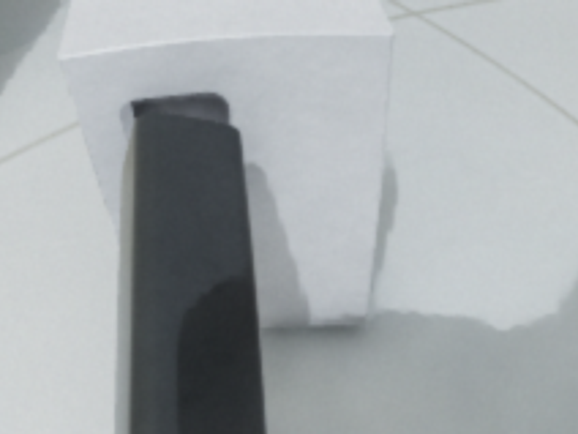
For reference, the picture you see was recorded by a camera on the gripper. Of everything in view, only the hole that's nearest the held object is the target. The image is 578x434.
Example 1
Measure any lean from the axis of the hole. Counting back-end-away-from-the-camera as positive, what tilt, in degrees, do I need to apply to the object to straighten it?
-4 degrees
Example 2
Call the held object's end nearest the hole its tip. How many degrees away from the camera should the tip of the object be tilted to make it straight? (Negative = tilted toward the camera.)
4°
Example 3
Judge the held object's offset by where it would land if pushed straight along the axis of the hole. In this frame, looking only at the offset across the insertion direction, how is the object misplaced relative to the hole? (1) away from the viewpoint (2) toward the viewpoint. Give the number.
2
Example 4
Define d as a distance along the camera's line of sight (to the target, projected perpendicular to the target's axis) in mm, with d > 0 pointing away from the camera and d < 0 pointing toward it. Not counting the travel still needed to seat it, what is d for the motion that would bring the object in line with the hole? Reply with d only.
6
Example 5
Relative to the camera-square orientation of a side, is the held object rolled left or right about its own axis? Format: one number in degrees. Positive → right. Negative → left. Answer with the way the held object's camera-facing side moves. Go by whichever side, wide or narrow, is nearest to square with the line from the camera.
15
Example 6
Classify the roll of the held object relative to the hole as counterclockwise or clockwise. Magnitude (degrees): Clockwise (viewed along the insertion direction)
21° clockwise
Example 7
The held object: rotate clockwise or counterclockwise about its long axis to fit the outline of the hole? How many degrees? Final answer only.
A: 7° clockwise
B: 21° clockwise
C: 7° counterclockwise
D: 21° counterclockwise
D
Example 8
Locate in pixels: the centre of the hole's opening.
(178, 136)
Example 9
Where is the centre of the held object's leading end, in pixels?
(179, 152)
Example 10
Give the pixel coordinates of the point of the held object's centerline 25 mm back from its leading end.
(182, 233)
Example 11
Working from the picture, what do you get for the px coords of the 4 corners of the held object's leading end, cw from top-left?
(137, 107), (245, 125), (216, 194), (118, 180)
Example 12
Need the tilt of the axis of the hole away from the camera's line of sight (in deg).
36
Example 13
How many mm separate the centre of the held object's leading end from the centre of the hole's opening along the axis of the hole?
15 mm
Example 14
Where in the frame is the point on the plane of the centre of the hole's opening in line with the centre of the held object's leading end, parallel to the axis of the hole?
(179, 115)
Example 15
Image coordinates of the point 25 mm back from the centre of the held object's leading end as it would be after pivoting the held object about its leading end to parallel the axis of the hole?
(179, 227)
